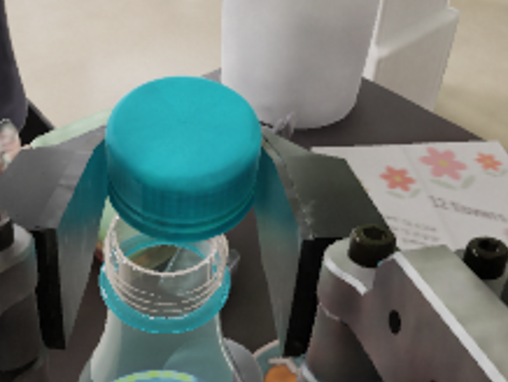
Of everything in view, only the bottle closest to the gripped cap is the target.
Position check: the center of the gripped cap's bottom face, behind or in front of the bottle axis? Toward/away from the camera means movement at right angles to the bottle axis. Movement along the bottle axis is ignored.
behind
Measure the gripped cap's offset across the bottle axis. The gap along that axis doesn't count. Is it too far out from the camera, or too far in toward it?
Too far out from the camera, 9 mm.
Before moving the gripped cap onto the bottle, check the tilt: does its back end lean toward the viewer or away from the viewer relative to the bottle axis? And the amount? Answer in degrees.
toward, 11°
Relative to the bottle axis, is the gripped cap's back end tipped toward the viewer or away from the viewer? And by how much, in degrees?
toward, 11°
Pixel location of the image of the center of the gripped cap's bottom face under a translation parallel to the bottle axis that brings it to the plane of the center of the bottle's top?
[180, 205]
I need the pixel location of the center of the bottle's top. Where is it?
[166, 233]
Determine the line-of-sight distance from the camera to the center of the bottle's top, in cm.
11.5 cm
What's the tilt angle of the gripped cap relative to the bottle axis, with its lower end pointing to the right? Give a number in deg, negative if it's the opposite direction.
0
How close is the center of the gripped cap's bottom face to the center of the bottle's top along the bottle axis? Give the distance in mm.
8 mm
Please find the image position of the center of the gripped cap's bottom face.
[181, 178]
